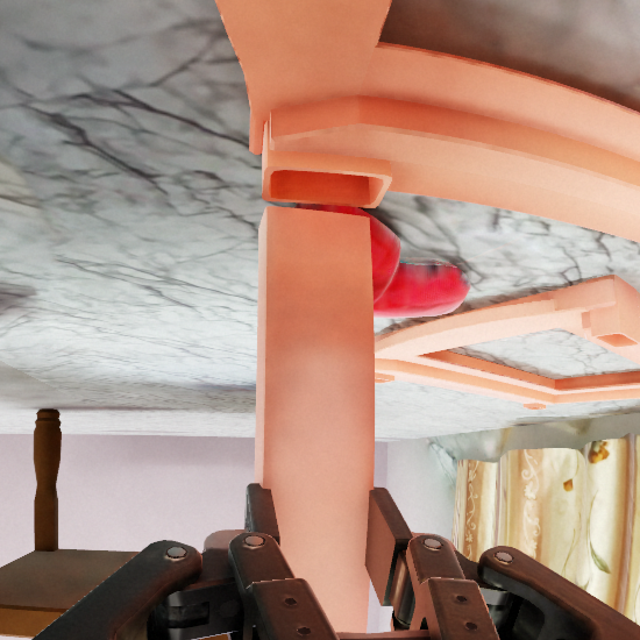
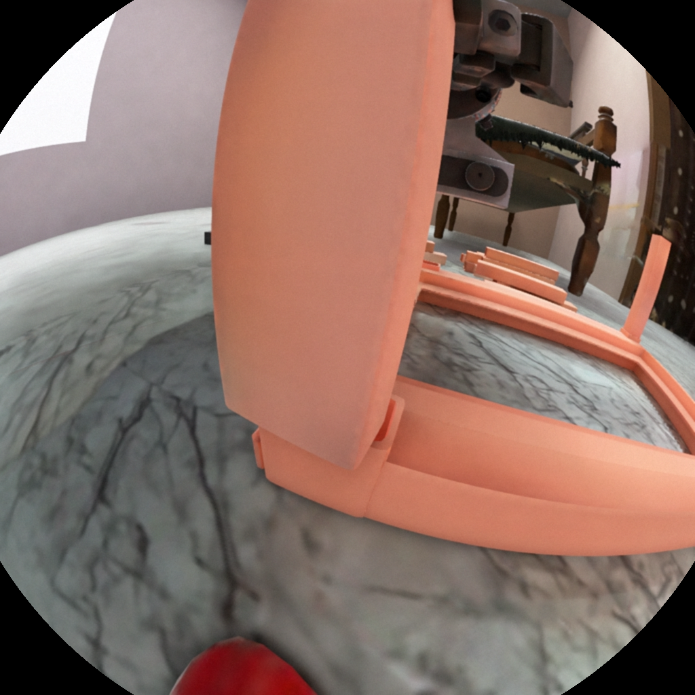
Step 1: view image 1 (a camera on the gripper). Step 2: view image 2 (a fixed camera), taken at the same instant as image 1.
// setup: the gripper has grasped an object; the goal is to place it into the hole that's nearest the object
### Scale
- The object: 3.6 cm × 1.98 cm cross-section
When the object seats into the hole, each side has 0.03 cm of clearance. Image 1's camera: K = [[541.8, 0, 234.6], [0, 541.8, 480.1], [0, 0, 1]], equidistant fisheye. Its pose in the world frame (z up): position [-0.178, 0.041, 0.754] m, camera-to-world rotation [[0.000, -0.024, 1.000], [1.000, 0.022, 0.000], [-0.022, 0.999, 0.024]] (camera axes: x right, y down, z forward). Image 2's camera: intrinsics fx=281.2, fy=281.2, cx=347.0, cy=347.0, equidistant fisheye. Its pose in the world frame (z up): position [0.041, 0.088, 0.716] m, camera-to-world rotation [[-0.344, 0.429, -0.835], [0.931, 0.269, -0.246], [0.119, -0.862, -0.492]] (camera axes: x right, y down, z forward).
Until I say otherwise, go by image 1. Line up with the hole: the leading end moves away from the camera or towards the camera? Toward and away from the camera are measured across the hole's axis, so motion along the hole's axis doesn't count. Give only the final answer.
towards
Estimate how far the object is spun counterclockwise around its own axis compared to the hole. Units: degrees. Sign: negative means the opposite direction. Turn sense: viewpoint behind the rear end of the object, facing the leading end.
-5
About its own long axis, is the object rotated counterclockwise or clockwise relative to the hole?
clockwise
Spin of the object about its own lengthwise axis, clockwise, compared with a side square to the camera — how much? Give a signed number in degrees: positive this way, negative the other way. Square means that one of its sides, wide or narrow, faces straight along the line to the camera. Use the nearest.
13
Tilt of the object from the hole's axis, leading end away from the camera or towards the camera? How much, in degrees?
1 degree away
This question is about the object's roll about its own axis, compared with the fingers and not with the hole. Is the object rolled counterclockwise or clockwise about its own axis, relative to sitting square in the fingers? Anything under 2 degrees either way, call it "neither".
clockwise
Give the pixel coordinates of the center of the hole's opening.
(325, 187)
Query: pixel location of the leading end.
(313, 223)
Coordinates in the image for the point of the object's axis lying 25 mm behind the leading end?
(314, 288)
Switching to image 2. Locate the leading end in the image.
(304, 412)
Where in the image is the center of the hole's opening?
(332, 401)
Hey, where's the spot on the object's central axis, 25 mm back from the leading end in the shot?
(309, 317)
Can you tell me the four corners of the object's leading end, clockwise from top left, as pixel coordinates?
(223, 405), (270, 369), (386, 416), (354, 472)
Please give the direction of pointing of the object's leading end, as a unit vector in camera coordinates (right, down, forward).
[-0.12, 0.87, 0.48]
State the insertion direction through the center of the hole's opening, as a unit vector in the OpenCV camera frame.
[-0.12, 0.86, 0.49]
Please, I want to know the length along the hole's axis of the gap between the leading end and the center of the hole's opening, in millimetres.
6.7
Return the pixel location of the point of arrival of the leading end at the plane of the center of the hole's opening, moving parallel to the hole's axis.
(303, 431)
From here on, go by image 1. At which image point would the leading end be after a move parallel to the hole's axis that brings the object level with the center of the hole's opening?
(312, 206)
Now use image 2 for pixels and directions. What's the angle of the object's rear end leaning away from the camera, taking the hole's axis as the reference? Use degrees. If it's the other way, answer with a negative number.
1
